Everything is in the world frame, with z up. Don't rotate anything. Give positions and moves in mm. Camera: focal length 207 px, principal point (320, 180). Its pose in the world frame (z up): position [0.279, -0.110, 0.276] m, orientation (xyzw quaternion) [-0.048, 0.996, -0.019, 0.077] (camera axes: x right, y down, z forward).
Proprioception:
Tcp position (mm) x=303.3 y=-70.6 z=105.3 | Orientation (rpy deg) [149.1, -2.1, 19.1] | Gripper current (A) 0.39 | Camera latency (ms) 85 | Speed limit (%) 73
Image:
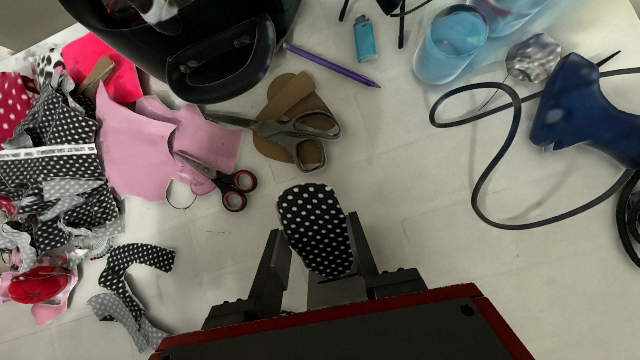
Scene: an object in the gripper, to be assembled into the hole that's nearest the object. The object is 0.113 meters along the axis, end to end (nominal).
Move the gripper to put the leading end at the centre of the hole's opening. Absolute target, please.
x=301.0 y=-65.4 z=94.8

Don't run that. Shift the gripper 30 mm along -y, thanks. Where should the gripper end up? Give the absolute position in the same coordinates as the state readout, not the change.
x=303.3 y=-100.6 z=105.3
